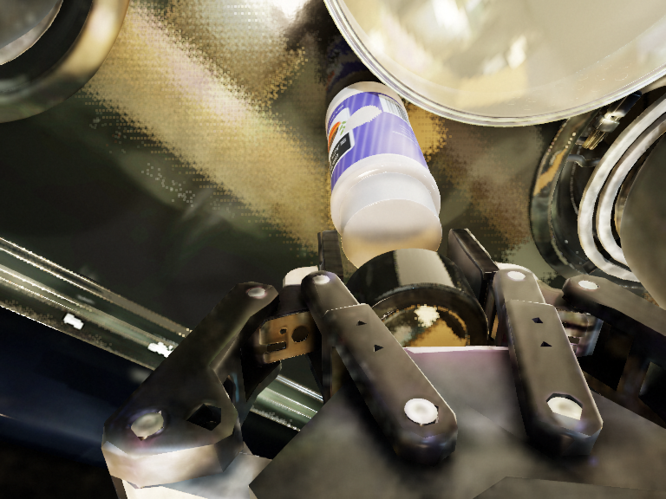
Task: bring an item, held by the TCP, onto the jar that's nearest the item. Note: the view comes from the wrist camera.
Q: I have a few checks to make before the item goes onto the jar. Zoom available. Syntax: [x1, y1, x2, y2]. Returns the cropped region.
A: [310, 160, 550, 400]
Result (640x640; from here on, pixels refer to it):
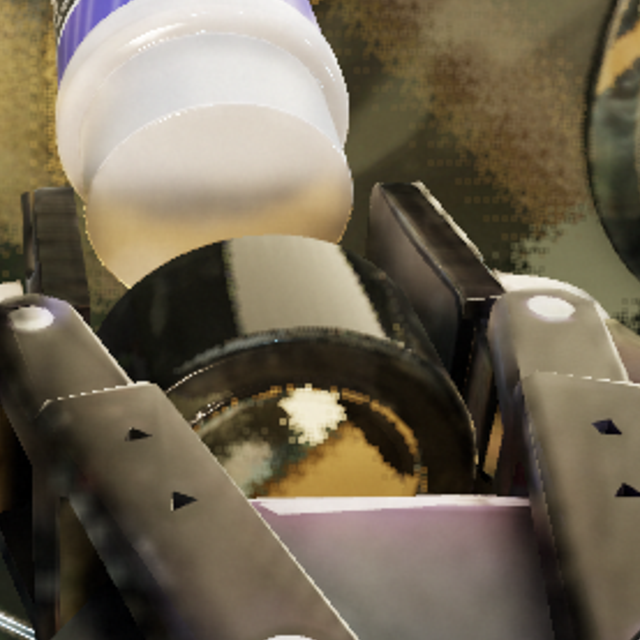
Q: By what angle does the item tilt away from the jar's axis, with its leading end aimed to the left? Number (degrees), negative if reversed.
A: +3
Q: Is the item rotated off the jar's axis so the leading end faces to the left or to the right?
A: left
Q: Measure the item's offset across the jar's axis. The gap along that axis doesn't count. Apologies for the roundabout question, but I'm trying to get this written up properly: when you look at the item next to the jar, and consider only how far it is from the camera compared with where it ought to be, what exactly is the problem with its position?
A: It's too far from the camera
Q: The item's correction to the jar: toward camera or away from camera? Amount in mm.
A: Toward camera, 7 mm.
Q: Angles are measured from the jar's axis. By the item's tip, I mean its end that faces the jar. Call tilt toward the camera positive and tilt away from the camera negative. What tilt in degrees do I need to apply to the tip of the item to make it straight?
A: +11°
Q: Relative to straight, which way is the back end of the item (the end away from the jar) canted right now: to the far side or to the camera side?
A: Camera side
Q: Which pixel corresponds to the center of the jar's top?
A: (219, 214)
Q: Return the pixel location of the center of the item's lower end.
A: (253, 381)
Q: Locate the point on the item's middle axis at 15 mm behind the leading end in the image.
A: (276, 459)
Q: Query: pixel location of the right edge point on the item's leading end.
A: (424, 343)
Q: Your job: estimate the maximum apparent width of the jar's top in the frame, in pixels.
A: 270
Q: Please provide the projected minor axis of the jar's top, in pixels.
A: 201
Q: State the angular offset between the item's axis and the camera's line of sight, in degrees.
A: 39
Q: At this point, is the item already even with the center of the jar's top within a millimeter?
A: no
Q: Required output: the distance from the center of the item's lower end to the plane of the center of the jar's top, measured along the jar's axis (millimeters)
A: 26
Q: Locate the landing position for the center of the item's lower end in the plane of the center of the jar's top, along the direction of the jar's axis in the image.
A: (225, 247)
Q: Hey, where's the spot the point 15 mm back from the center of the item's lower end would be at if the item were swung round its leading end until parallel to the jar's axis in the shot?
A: (273, 477)
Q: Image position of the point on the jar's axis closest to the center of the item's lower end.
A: (246, 347)
